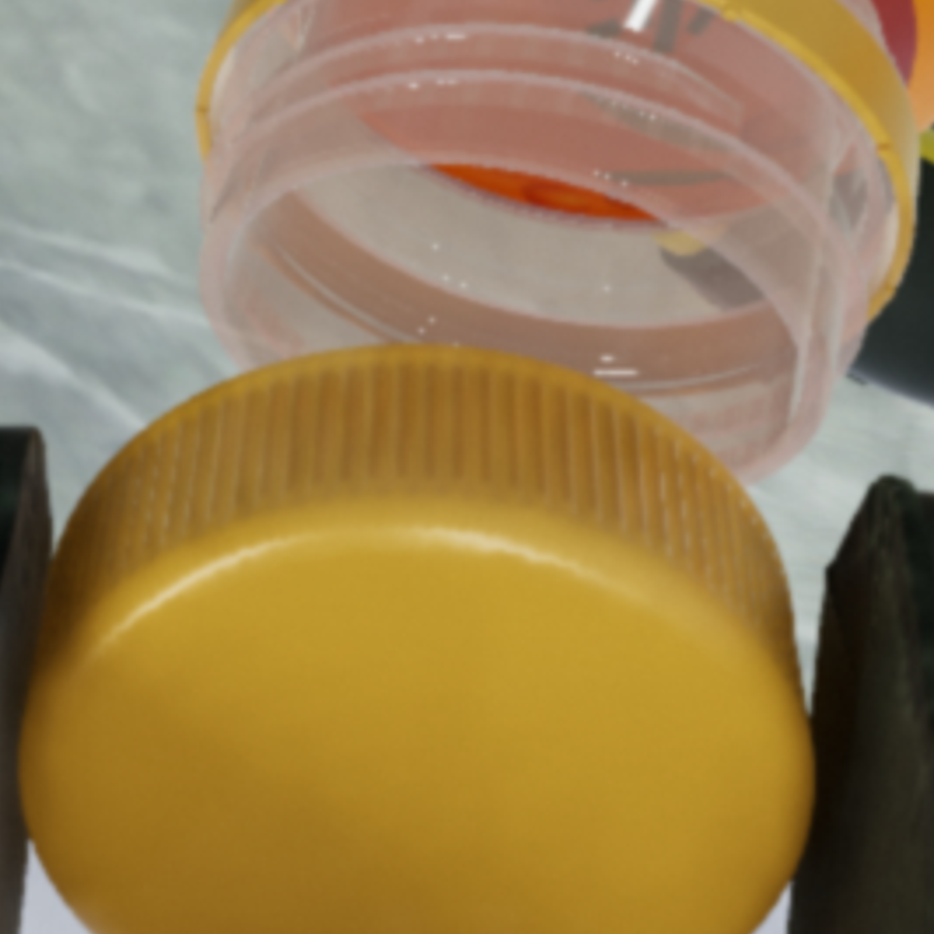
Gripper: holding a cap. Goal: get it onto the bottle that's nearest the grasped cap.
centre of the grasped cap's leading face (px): (415, 643)
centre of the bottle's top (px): (504, 351)
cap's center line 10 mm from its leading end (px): (413, 781)
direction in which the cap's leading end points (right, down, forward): [0.04, -0.56, 0.83]
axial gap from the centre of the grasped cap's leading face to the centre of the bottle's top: 12.8 mm
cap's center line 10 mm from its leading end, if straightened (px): (372, 815)
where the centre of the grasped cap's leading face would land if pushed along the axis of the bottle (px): (465, 444)
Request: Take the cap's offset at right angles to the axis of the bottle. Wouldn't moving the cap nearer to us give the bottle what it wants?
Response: Yes
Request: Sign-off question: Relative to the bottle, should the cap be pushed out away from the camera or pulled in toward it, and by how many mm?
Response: In toward the camera, 10.8 mm
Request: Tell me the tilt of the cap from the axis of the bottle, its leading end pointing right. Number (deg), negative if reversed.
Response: -9
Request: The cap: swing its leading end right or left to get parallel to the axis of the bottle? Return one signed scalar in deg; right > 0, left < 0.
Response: 9
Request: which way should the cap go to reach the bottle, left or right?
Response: right
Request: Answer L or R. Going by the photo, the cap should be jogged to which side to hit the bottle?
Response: R
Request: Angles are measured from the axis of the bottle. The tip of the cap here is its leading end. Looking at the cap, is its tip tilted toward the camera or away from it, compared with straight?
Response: away
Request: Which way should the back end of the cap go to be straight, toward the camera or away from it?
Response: Away from the camera, by 23°.
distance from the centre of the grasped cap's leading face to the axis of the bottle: 10.8 mm
